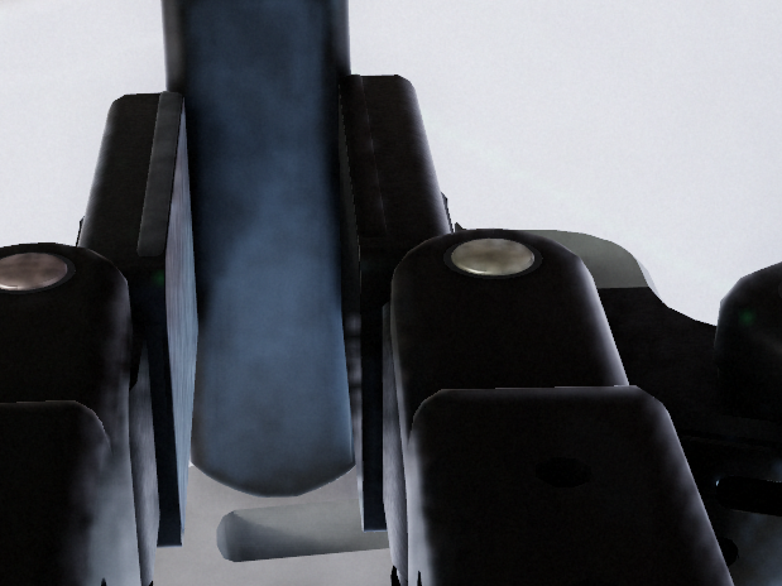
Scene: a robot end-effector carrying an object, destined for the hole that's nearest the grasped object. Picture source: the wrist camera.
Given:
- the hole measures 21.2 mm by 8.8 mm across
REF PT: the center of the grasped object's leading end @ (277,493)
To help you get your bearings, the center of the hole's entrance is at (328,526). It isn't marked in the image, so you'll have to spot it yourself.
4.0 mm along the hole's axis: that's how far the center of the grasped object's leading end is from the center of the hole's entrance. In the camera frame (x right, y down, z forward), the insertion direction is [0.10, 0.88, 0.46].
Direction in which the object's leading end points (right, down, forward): [0.05, 0.87, 0.48]
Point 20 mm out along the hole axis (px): (311,338)
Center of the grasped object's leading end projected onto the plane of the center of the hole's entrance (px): (281,528)
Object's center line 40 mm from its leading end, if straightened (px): (234,84)

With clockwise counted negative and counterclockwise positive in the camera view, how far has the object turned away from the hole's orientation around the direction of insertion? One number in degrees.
-3°

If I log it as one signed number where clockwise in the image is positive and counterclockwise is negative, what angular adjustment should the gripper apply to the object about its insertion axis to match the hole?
-3°

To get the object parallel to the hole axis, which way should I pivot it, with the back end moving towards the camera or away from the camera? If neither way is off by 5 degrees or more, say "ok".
ok

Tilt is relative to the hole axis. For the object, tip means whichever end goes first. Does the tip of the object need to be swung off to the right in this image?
Yes.

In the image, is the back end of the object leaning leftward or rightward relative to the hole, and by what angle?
Rightward, 3°

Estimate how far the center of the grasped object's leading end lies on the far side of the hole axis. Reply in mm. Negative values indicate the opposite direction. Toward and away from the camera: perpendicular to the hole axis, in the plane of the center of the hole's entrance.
0.5

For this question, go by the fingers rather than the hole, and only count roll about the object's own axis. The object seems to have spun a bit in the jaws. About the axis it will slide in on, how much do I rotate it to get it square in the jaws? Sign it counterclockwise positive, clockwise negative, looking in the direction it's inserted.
2°
